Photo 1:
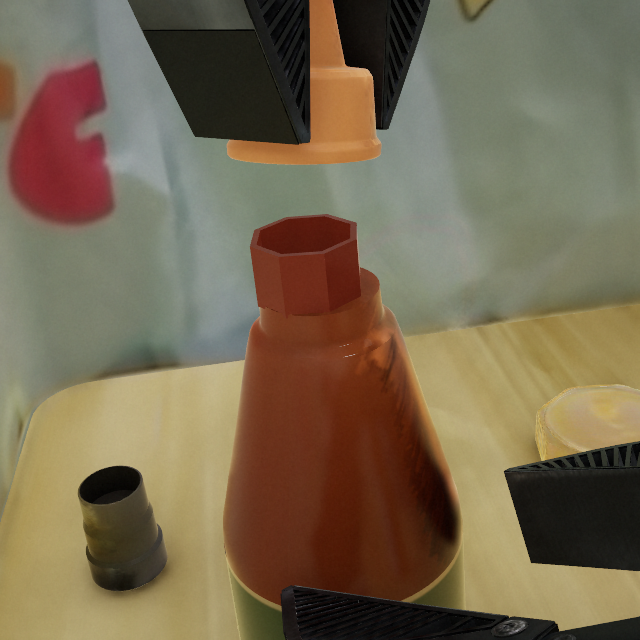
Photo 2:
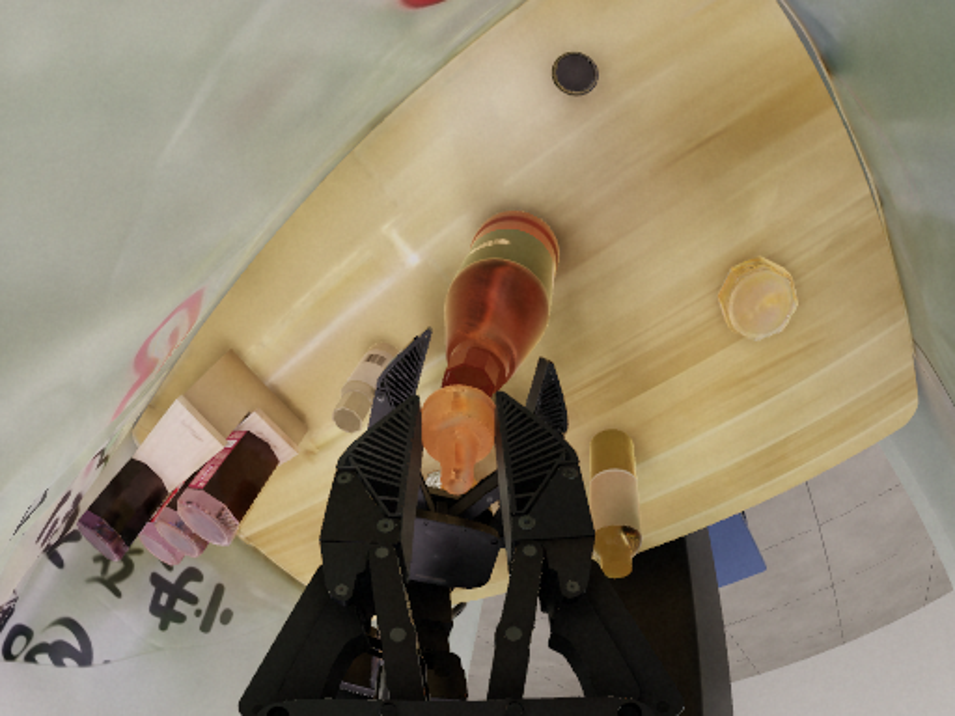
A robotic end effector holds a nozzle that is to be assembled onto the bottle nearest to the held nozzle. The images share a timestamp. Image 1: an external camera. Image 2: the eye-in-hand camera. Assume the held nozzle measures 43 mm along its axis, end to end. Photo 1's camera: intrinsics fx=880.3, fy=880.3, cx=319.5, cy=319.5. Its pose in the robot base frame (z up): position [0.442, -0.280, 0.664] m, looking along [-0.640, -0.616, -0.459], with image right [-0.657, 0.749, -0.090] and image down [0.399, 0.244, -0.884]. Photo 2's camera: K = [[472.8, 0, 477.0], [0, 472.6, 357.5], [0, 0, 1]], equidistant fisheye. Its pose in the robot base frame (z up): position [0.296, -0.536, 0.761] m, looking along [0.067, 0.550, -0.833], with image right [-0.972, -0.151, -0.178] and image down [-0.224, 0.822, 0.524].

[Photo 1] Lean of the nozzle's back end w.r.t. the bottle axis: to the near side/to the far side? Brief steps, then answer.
If it were straight, the nozzle would be seen about 73° from end-on
It's seen about 83° from end-on
Its back end leans 83 - 73 = 10° to the far side, so its leading end points to the near side
=> far side
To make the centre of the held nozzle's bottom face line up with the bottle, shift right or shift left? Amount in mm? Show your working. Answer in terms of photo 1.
Leading end at [304, 155], bottle at [304, 234]
Gap along the axis ≈ 18.3 mm
Pushed straight on, it lands at [312, 236]
Its miss has a component of 8.3 px right
Scale that way ≈ 4.53 px/mm
Offset = 8.3 / 4.53 = 1.8 mm
=> 1.8 mm left
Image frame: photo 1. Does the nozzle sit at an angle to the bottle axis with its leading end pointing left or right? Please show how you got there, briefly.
Leading end at [304, 155]
10 mm back along its center line: [303, 106]
If it were straight, that would be at [299, 108]
The difference has a component of 4.6 px right
At about 4.85 px/mm, that's 4.6 / 4.85 = 0.9 mm
Its back end leans asin(0.9 / 10) = 5° that way, so its leading end points left
=> left
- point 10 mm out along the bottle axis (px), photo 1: [299, 191]
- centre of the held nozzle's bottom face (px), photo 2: [458, 415]
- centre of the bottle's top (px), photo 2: [467, 386]
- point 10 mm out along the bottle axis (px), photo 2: [463, 399]
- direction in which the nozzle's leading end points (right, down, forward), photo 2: [-0.02, -0.51, 0.86]
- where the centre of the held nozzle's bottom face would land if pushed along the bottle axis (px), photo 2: [467, 390]
